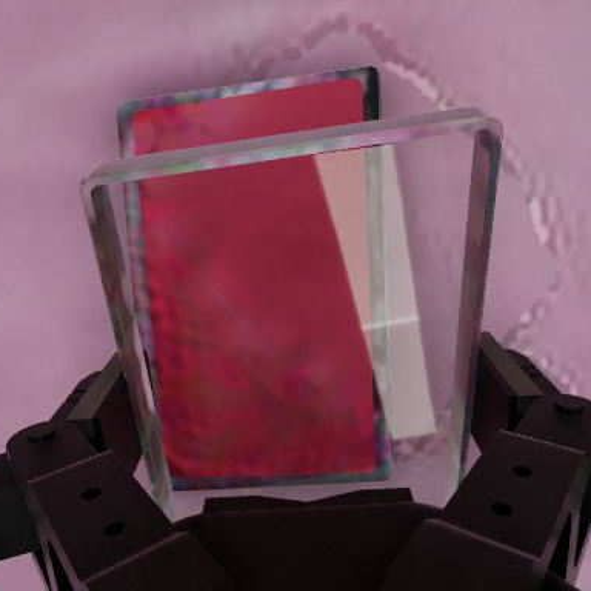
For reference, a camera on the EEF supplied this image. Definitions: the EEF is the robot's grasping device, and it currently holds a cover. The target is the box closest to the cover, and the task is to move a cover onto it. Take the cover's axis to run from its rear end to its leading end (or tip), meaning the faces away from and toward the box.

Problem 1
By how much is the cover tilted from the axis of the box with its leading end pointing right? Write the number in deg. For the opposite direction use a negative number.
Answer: -1
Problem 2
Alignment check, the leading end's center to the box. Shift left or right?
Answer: left
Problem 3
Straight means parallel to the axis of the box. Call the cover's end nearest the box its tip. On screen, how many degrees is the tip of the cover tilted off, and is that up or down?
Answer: 19°, up
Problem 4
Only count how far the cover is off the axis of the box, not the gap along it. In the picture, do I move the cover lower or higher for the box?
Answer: Move it higher in the picture.
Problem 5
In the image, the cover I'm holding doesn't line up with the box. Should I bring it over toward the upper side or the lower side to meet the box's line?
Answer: upper
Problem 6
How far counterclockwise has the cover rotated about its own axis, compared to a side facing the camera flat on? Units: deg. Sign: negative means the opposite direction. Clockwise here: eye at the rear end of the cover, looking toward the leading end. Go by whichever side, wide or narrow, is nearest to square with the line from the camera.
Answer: 1
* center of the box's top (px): (257, 293)
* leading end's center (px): (301, 383)
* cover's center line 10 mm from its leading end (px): (302, 409)
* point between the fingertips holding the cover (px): (303, 369)
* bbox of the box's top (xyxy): [106, 66, 392, 495]
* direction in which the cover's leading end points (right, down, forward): [-0.02, -0.47, 0.88]
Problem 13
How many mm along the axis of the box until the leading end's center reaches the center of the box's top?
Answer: Can't tell exactly when looking along the axis: probably 22 to 39 mm. A side view would help.
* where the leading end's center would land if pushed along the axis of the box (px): (300, 353)
